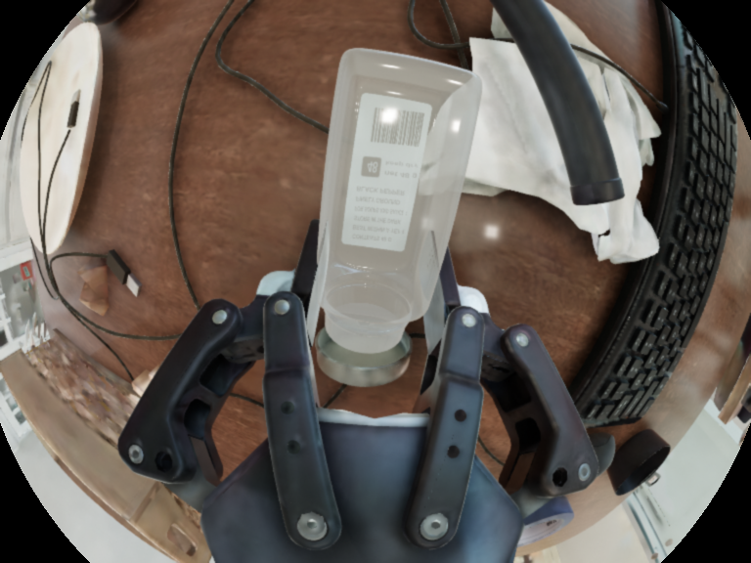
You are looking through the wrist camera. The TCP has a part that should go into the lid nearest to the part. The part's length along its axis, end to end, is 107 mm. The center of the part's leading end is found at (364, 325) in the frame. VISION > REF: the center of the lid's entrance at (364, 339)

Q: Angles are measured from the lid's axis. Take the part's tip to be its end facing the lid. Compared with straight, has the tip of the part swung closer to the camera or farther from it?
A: farther

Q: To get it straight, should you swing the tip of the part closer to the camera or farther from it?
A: closer

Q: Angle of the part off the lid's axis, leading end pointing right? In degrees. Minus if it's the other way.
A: -5

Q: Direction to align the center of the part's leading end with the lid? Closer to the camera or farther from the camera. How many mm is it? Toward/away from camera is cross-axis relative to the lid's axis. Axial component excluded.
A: 2.6 mm closer
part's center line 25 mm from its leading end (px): (372, 279)
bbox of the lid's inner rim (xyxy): [318, 320, 409, 365]
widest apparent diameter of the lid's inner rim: 91 px
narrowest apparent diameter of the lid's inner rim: 46 px
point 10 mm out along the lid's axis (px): (365, 320)
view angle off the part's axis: 51 degrees
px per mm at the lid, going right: 2.2
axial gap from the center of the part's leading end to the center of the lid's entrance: 6.0 mm
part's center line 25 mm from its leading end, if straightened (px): (367, 274)
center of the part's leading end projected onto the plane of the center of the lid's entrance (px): (363, 337)
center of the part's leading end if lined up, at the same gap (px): (364, 328)
